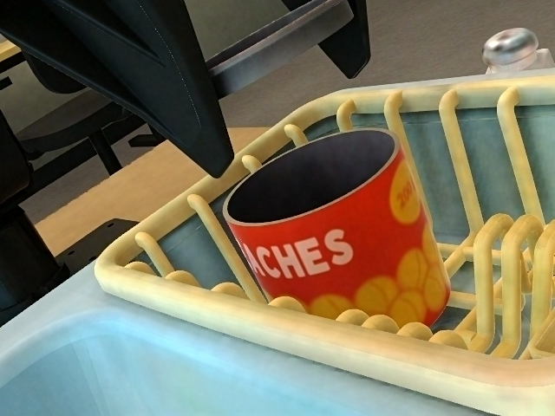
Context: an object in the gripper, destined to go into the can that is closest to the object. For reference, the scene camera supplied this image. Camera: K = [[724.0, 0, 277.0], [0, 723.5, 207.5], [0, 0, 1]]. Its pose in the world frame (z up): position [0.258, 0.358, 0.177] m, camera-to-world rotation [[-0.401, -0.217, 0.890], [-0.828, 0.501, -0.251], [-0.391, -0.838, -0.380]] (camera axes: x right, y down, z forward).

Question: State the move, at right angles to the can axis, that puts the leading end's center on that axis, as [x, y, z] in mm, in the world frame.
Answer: [2.5, 1.5, 0.0]

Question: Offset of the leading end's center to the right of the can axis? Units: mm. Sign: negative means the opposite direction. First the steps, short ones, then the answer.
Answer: Leading end at (268, 62), can at (309, 174)
Gap along the axis ≈ 39.3 mm
Pushed straight in, it lands at (316, 173)
Its miss has a component of 6.9 px to the right
Scale that way ≈ 3.09 px/mm
Offset = 6.9 / 3.09 = 2.2 mm
So: 2.2

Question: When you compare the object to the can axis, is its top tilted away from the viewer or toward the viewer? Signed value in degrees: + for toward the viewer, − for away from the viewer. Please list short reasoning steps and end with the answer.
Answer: If it were straight, the object would be seen about 78° from end-on
It's seen about 85° from end-on
Its top leans 85 - 78 = 7° away from the viewer, so its leading end points toward the viewer
So: -7

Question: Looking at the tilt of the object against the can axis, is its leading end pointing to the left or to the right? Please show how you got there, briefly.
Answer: Leading end at (268, 62)
10 mm back along its center line: (252, 33)
If it were straight, that would be at (255, 32)
The difference has a component of 3.2 px to the left
At about 3.36 px/mm, that's 3.2 / 3.36 = 1.0 mm
Its top leans asin(1.0 / 10) = 6° that way, so its leading end points to the right
So: right

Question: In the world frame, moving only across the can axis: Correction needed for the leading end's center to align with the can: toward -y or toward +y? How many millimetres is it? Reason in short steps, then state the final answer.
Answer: Move to the right ≈ -2.2 mm, along [-0.34, -0.94, 0.00]
Move away from the viewer ≈ 1.9 mm, along [0.94, -0.34, 0.00]
y: -2.2 × -0.94 + 1.9 × -0.34 = 1.4 mm
So: +y, 1.4 mm

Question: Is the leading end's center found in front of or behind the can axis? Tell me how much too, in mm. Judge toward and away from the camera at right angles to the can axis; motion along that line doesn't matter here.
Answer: in front, 1.9 mm

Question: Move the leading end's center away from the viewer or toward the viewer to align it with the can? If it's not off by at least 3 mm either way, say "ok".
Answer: ok

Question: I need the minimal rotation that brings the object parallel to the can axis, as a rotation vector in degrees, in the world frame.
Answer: [3, -8, 0]
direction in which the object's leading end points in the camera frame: [0.48, 0.83, 0.27]
